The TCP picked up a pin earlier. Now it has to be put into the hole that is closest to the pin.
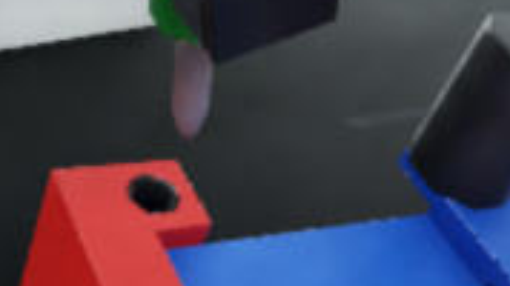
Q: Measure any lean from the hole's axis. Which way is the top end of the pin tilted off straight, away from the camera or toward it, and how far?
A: Toward the camera, 7 degrees
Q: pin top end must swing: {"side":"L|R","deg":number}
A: {"side":"R","deg":12}
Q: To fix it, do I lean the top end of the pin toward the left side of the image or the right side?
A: Right side
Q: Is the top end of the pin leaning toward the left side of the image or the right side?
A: Left side
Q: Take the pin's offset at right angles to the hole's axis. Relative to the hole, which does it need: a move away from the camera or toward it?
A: toward
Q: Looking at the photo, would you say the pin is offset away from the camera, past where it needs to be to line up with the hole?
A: Yes
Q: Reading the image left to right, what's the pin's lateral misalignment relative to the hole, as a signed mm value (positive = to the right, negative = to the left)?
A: +2 mm
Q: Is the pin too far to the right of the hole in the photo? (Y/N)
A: Y
